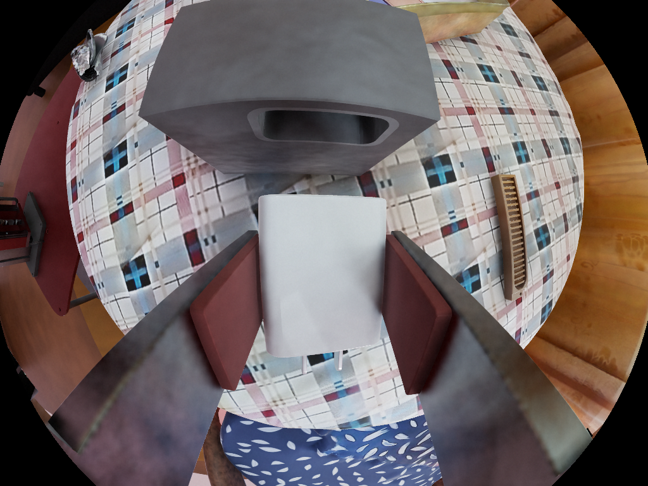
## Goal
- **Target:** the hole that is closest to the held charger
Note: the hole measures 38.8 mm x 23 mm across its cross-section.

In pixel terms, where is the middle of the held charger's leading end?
(321, 198)
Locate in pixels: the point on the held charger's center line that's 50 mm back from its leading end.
(321, 347)
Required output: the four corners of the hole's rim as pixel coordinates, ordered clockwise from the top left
(254, 110), (395, 120), (370, 145), (264, 140)
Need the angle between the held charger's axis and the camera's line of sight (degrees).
84.2°
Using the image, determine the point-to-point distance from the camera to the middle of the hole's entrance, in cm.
7.4 cm
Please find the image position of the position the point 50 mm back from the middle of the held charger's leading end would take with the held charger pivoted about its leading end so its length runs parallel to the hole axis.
(318, 348)
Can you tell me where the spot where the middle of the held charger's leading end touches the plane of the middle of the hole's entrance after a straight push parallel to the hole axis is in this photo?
(322, 131)
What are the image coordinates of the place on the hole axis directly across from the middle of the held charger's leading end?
(321, 197)
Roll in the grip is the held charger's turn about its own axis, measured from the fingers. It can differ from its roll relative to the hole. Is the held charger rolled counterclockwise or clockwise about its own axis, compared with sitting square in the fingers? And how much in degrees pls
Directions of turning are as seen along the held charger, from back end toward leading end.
Clockwise, 15.6°
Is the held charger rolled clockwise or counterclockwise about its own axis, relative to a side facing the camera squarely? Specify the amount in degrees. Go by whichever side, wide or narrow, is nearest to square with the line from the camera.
Clockwise, 13.6°
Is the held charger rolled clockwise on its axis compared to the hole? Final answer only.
Yes
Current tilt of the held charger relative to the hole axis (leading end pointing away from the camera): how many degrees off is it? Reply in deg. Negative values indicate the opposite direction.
-0.7
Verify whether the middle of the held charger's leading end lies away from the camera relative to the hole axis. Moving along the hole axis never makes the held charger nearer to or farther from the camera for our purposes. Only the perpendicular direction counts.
Yes
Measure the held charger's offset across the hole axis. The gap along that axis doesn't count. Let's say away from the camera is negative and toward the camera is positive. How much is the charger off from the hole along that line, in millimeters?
-2.5 mm
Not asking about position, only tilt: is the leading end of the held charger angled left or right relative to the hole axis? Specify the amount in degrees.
Left, 1.0°
